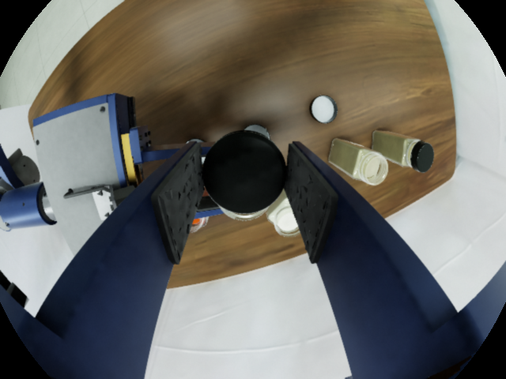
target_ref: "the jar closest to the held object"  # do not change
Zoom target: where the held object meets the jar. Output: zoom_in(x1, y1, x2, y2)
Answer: zoom_in(130, 60, 360, 290)
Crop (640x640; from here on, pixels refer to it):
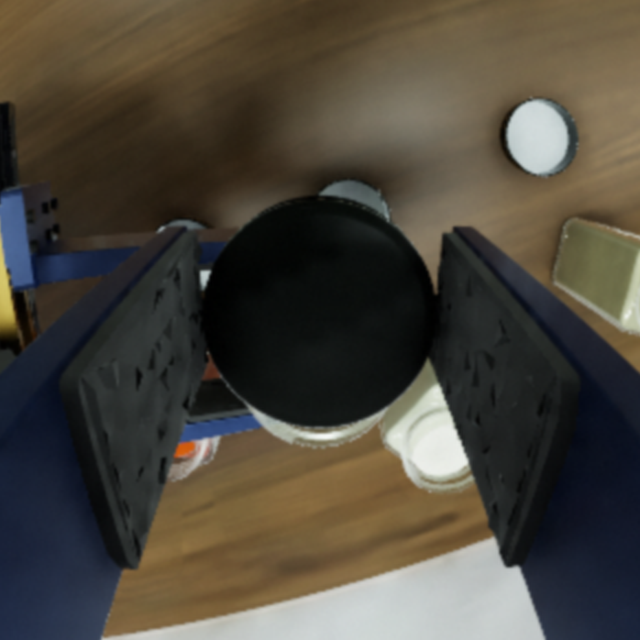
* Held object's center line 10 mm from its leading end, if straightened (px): (318, 322)
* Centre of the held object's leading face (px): (319, 305)
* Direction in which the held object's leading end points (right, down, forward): [-0.03, -0.30, 0.95]
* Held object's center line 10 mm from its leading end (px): (319, 317)
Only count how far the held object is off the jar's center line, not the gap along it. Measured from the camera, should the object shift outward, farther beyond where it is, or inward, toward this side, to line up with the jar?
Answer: Outward
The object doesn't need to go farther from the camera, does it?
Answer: Yes, it does.
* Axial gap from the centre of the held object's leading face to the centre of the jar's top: 16.0 mm
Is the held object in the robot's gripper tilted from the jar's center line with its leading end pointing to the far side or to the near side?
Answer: Far side
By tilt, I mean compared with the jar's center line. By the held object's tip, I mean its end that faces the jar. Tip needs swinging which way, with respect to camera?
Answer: Toward the camera.
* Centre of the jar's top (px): (317, 384)
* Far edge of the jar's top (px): (314, 449)
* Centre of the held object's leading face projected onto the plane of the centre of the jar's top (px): (321, 284)
